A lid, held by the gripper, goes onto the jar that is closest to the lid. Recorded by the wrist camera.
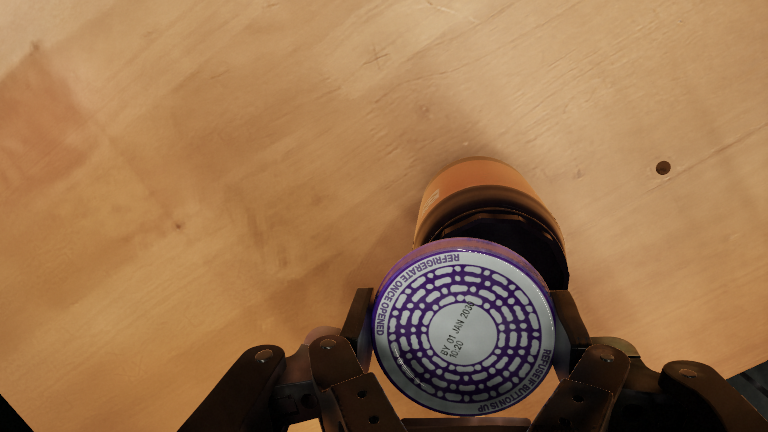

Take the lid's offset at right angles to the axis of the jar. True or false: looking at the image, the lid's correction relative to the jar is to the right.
True

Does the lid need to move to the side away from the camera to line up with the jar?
No
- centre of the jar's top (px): (493, 287)
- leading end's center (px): (461, 324)
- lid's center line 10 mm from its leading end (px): (462, 336)
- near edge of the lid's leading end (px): (449, 237)
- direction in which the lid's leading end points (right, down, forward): [0.13, -0.25, 0.96]
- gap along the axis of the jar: 23.7 mm
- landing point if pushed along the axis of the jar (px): (460, 297)
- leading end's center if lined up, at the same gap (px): (499, 313)
